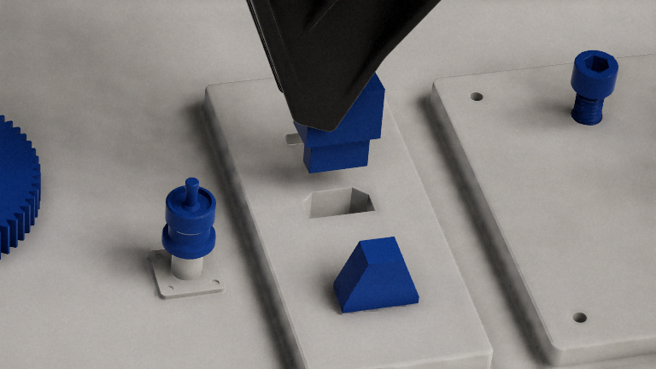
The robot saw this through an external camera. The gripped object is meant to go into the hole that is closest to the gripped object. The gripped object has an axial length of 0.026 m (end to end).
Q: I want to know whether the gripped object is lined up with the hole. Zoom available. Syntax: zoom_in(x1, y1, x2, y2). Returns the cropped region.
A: zoom_in(280, 120, 420, 260)
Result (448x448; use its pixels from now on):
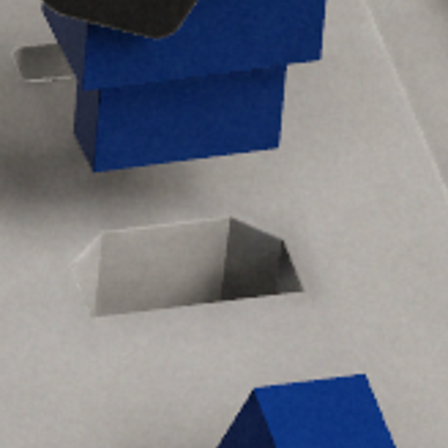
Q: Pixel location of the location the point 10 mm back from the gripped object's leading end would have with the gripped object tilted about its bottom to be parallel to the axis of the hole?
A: [182, 45]
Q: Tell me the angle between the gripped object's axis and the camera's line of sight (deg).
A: 54.2°
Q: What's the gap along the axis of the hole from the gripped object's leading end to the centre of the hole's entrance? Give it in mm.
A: 8.4 mm
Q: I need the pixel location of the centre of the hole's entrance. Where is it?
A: [182, 263]
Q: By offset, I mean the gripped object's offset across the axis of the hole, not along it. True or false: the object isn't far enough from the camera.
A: False
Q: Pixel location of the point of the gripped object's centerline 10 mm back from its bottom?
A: [180, 37]
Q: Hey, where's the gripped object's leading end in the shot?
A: [172, 133]
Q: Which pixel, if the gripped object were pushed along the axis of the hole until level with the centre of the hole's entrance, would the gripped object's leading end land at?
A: [164, 206]
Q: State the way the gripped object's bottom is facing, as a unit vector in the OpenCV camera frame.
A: [-0.07, 0.80, 0.59]
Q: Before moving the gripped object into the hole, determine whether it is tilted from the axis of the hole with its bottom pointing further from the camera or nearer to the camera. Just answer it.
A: Nearer
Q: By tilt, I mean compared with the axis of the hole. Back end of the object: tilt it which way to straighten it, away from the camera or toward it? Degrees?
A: Toward the camera, 5.7°
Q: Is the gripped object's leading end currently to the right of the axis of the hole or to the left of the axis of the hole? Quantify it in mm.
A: Left, 2.0 mm
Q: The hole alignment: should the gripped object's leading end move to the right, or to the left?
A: Right
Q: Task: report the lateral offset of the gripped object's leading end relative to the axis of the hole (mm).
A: 7.2 mm
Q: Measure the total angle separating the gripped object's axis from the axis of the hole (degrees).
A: 5.9°
